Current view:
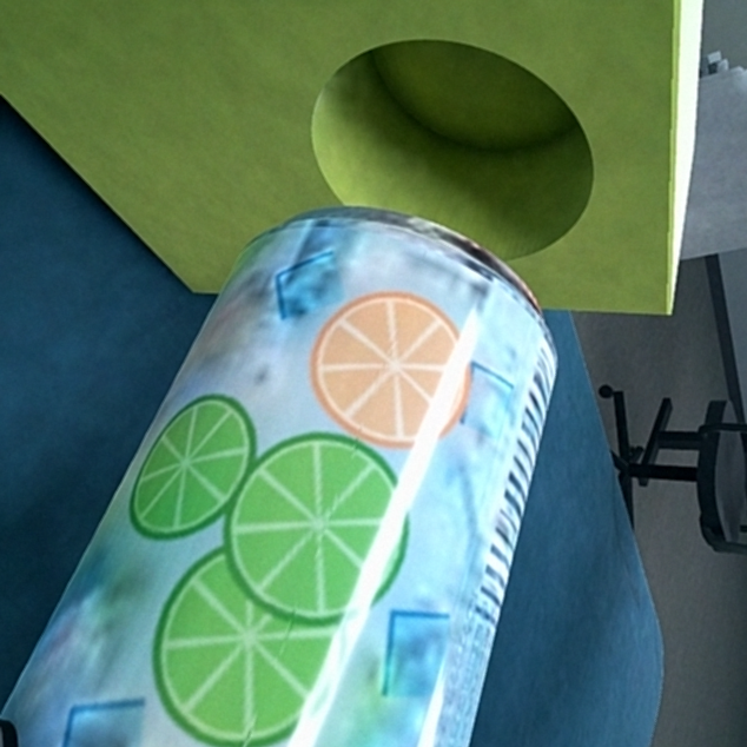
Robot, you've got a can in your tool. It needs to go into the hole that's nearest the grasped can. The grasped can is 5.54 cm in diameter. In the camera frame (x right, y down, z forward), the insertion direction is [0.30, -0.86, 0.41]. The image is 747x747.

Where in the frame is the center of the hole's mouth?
[445, 172]
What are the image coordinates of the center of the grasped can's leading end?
[400, 306]
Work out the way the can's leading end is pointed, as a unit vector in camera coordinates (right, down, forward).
[0.32, -0.86, 0.40]
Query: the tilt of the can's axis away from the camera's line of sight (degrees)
59
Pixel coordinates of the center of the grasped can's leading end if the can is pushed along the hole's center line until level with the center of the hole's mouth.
[451, 161]
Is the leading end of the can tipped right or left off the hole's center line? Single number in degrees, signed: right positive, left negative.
+1
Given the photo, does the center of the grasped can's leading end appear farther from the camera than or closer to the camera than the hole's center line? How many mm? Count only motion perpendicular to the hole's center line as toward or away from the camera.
3.3 mm closer
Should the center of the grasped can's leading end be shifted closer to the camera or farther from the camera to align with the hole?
farther
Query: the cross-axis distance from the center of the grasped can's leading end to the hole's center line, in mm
3.3
